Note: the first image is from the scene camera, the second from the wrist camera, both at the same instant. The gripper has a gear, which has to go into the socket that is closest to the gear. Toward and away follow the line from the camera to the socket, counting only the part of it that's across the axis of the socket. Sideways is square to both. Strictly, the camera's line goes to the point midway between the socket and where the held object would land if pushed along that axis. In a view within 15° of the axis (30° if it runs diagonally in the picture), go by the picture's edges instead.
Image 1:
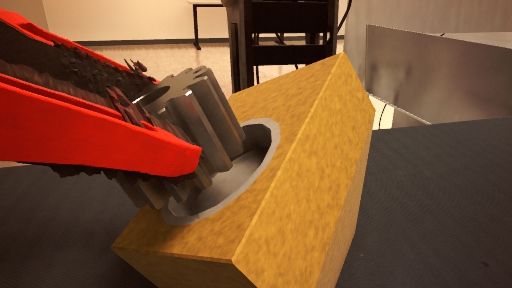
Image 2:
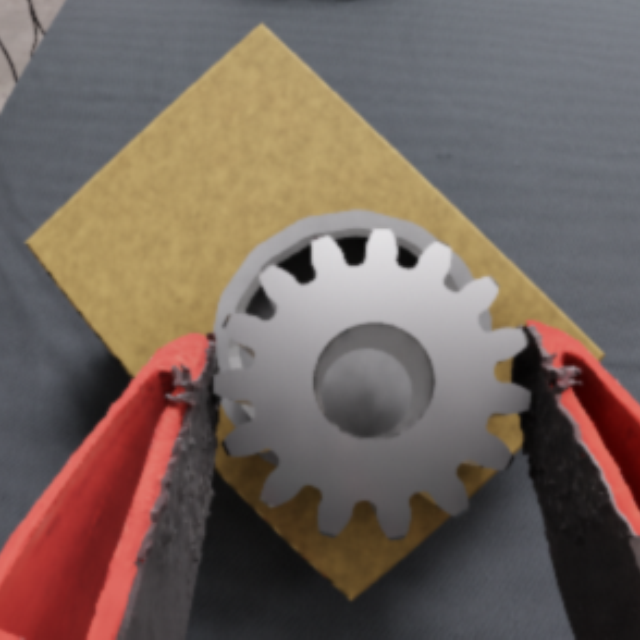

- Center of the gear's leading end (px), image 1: (189, 164)
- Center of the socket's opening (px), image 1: (218, 165)
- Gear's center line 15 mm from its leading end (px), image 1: (165, 127)
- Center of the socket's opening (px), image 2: (352, 350)
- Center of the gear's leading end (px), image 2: (366, 392)
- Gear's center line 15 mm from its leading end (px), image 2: (370, 386)
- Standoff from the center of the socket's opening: 7.7 mm
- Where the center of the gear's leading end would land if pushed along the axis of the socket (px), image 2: (365, 388)
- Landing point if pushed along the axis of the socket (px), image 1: (203, 180)

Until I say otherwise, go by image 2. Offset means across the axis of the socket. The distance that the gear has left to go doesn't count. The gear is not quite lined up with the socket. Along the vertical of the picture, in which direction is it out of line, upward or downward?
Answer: Downward

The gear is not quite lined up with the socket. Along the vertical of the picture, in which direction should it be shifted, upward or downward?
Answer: Upward

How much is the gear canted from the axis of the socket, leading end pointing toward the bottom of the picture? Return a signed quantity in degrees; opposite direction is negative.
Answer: 10

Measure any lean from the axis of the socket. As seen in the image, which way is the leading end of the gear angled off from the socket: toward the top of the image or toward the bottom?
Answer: bottom
